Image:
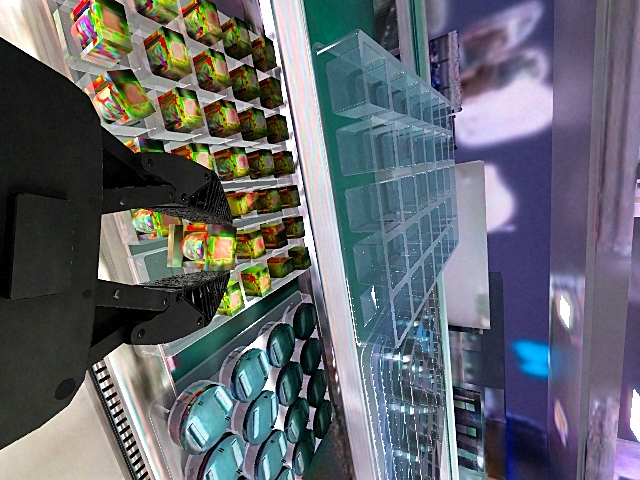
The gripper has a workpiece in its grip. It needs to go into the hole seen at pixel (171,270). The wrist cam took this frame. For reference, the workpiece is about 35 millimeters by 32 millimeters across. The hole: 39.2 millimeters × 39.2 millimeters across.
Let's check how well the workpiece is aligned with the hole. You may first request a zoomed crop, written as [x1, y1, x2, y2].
[40, 110, 240, 310]
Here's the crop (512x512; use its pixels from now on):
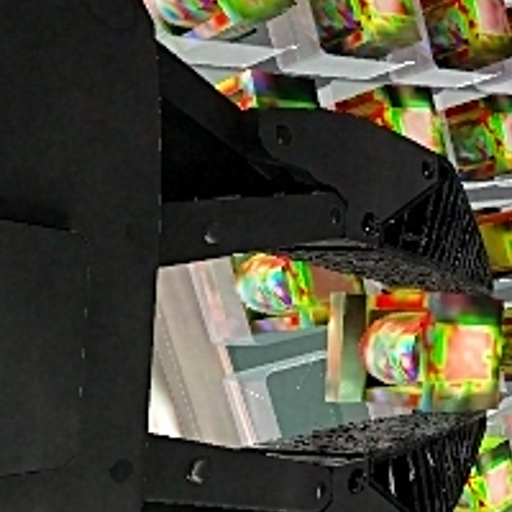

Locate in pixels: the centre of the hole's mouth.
(337, 410)

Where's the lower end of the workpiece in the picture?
(378, 347)

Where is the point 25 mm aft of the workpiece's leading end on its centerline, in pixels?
(419, 350)

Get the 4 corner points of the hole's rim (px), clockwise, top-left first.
(262, 372), (374, 342), (400, 442), (295, 487)

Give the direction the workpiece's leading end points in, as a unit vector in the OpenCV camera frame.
[-0.80, -0.02, 0.61]

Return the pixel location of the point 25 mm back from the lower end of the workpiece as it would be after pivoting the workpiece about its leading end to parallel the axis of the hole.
(428, 345)

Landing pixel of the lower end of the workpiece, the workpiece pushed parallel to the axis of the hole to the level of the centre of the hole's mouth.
(316, 350)

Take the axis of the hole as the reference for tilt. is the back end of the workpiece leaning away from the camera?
no

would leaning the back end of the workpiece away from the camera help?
yes

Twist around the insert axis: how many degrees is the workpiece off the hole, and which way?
16°, clockwise

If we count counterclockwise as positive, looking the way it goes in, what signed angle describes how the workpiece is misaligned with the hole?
-16°

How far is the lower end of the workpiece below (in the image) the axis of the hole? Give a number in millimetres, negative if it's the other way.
-21.3

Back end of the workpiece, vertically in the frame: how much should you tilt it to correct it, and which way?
4°, up

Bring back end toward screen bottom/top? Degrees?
Toward screen top, 4°

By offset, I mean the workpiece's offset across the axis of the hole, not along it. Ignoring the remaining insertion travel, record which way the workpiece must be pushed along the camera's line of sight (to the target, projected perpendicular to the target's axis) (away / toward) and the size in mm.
Away, 8.2 mm

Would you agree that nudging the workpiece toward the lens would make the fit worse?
Yes
